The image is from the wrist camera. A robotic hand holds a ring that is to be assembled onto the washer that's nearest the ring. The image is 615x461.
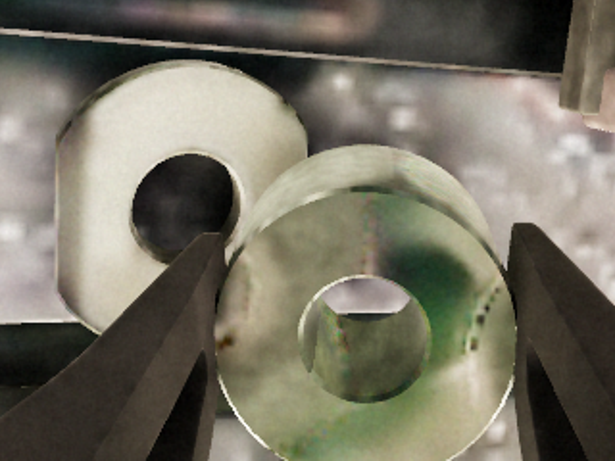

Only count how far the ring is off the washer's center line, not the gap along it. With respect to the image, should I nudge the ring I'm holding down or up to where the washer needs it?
up
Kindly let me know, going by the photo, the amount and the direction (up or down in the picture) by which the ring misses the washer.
Down, 8.7 mm
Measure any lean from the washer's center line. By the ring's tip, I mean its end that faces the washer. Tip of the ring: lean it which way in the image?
Left
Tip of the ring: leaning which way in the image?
Right
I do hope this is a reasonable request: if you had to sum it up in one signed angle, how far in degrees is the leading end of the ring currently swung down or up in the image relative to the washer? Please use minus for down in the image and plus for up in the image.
+4°
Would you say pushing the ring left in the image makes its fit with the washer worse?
No
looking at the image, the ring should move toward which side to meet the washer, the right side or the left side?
the left side
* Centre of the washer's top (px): (188, 208)
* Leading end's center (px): (366, 270)
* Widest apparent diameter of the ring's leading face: 260 px
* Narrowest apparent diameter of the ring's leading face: 248 px
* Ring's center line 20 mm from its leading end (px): (364, 336)
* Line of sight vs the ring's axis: 24°
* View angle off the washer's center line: 17°
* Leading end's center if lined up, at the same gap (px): (198, 231)
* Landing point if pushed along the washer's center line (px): (341, 245)
